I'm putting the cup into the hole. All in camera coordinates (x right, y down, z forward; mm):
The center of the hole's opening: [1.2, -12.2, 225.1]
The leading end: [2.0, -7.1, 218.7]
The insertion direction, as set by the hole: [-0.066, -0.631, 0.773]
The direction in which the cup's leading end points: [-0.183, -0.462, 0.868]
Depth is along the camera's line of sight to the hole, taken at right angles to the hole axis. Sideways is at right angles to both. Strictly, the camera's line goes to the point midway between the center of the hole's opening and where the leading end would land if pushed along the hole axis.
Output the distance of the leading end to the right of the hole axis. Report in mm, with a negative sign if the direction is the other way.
+0.3
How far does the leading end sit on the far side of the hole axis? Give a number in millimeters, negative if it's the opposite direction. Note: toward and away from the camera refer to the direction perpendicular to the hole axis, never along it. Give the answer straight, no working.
-0.1
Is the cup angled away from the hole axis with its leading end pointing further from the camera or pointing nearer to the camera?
further
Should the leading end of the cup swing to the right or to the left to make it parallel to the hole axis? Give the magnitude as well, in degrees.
right, 8°
